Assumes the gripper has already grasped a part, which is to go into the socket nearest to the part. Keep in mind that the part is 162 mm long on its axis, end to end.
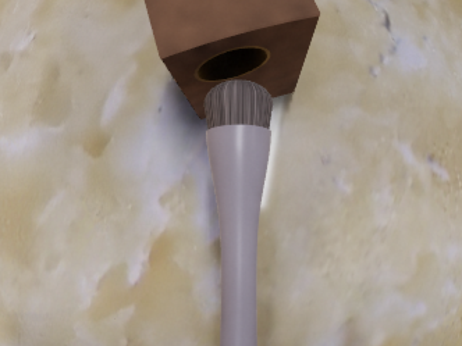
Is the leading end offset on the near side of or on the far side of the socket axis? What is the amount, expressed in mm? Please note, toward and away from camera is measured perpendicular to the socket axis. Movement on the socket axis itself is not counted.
2.1 mm to the near side

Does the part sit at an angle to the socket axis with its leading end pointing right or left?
right

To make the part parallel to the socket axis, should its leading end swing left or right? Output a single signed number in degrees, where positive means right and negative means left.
-16

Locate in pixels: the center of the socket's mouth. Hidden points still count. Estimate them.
[232, 65]

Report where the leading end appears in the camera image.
[238, 82]

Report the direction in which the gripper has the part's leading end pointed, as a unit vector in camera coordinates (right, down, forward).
[0.00, -1.00, 0.00]

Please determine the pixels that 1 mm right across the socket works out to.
3.8

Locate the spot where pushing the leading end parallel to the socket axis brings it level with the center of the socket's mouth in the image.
[231, 62]

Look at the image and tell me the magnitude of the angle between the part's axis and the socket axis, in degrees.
17
